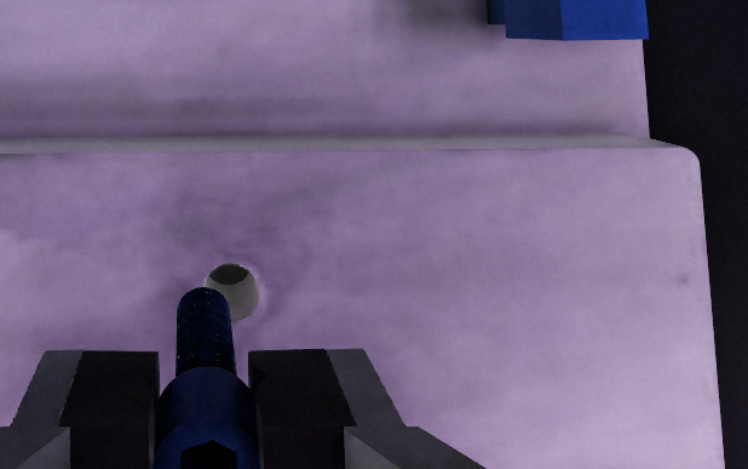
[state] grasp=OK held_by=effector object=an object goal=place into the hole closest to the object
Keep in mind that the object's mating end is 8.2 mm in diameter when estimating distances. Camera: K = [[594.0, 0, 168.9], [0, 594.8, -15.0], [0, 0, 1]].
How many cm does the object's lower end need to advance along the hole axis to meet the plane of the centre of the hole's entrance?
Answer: 0.5 cm
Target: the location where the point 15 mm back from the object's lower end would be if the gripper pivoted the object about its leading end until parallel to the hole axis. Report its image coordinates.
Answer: (203, 363)
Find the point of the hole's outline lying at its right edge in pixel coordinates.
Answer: (258, 291)
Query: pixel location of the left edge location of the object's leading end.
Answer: (176, 310)
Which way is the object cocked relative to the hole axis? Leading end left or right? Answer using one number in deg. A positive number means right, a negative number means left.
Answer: 0
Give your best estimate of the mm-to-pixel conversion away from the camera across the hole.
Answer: 6.3
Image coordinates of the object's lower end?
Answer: (203, 309)
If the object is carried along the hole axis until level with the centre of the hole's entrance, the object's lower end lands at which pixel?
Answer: (203, 294)
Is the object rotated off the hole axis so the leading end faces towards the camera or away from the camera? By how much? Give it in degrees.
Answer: 10° towards
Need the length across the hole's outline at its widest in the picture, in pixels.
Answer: 57
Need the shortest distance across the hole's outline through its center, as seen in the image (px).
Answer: 54
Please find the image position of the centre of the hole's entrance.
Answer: (231, 292)
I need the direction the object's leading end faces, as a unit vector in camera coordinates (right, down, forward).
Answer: [0.04, -0.11, 0.99]
